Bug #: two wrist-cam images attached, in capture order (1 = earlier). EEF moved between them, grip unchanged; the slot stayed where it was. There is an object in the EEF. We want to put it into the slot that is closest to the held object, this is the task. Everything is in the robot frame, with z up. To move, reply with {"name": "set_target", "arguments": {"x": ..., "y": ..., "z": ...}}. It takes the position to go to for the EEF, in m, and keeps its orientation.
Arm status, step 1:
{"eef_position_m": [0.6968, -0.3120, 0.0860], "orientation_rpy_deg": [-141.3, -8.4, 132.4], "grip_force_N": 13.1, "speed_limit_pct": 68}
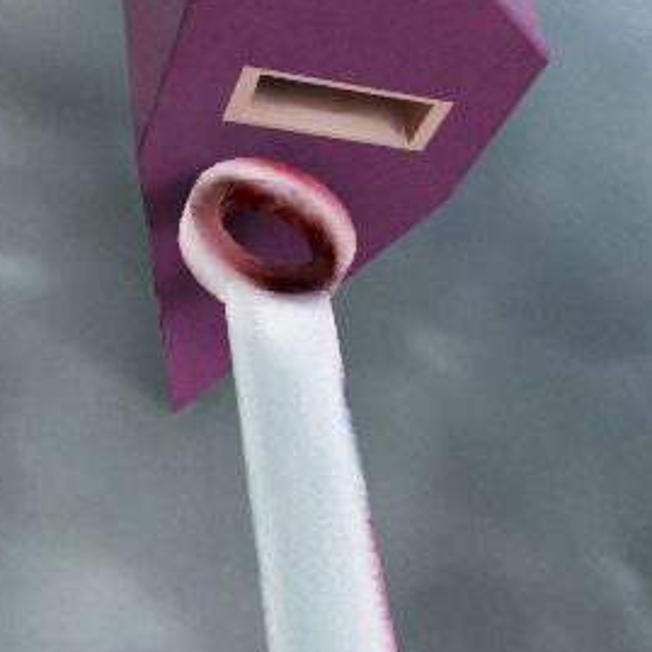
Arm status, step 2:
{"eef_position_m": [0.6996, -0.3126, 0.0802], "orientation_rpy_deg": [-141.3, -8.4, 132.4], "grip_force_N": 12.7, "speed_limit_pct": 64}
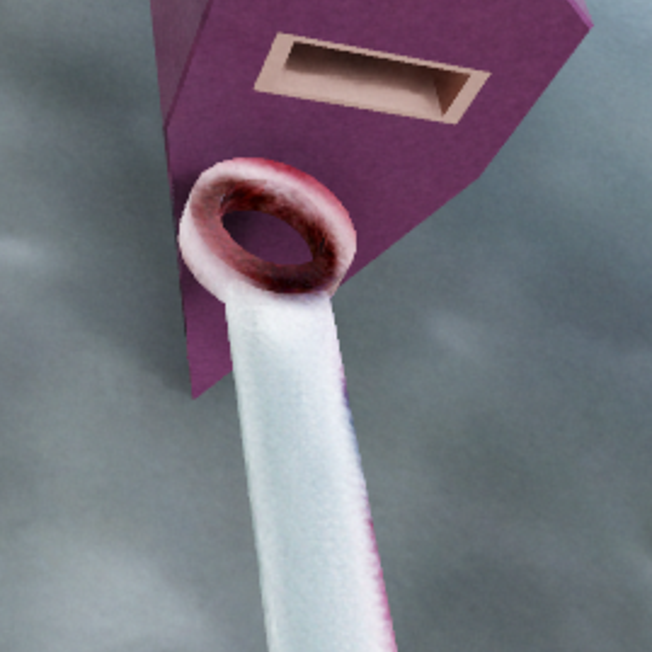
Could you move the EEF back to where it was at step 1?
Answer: {"name": "set_target", "arguments": {"x": 0.6968, "y": -0.3120, "z": 0.0860}}
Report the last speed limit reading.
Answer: 64%
